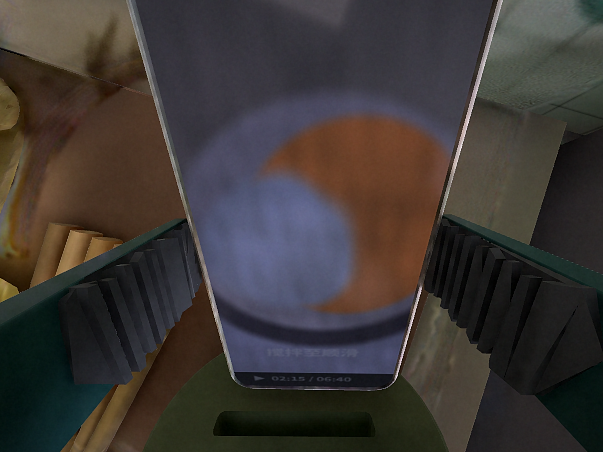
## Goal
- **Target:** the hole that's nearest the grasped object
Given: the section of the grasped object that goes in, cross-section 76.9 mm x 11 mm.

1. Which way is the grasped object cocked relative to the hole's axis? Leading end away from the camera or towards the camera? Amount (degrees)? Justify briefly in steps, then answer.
Leading end at (312, 380)
50 mm back along its center line: (311, 305)
If it were straight, that would be at (310, 290)
The difference has a component of 12.6 px towards the camera
At about 1.3 px/mm, that's 12.6 / 1.3 = 9.7 mm
Its rear end leans asin(9.7 / 50) = 11° that way, so its leading end points away from the camera
So: 11° away

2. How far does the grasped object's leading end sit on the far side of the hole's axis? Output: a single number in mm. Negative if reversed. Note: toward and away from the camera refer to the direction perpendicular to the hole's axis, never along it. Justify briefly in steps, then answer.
Leading end at (312, 380), hole at (293, 423)
Gap along the axis ≈ 19.0 mm
Pushed straight in, it lands at (312, 408)
Its miss has a component of 13.8 px away from the camera
Scale that way ≈ 1.99 px/mm
Offset = 13.8 / 1.99 = 6.9 mm
So: 6.9

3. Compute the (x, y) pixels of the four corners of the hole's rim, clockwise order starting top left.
(219, 411), (370, 411), (377, 437), (211, 435)

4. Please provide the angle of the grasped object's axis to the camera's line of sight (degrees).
31

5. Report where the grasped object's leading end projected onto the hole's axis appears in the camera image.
(292, 394)
